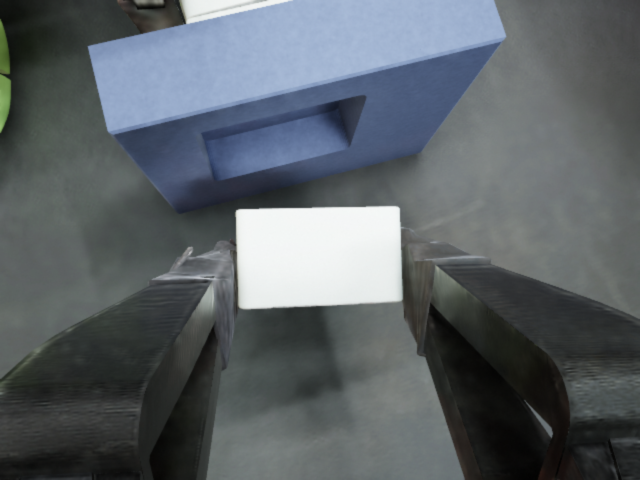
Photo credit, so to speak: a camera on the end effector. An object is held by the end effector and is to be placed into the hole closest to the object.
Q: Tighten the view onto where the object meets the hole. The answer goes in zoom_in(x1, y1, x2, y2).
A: zoom_in(140, 40, 490, 390)
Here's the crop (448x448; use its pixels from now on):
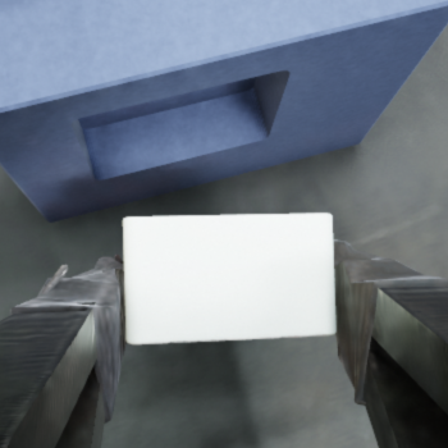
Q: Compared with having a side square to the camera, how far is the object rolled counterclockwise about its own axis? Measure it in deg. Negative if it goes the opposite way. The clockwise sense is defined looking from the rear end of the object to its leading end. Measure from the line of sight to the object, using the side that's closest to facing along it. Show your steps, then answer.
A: Across its leading end, its midline runs from [123, 225] to [311, 221]
Square to the camera, that would run from [124, 225] to [313, 220]
So it's rolled about 7° clockwise
Answer: -7
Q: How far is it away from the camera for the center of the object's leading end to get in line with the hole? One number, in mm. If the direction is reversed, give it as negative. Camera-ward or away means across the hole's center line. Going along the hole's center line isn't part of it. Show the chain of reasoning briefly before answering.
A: Leading end at [219, 223], hole at [182, 131]
Gap along the axis ≈ 23.2 mm
Pushed straight in, it lands at [188, 112]
Its miss has a component of 16.2 px toward the camera
Scale that way ≈ 1.56 px/mm
Offset = 16.2 / 1.56 = 10.4 mm
Answer: +10.4
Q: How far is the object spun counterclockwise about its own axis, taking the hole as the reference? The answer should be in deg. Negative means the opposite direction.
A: -3
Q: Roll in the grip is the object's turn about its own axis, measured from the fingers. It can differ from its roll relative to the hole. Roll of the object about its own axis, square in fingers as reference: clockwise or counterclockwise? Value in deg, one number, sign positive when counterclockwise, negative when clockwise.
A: -4
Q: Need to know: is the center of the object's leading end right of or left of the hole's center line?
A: right
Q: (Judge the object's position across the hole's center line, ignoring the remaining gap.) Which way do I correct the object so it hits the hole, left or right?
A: left
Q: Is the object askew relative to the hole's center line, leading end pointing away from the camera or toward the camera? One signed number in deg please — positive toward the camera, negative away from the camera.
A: +6
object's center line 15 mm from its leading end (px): [221, 300]
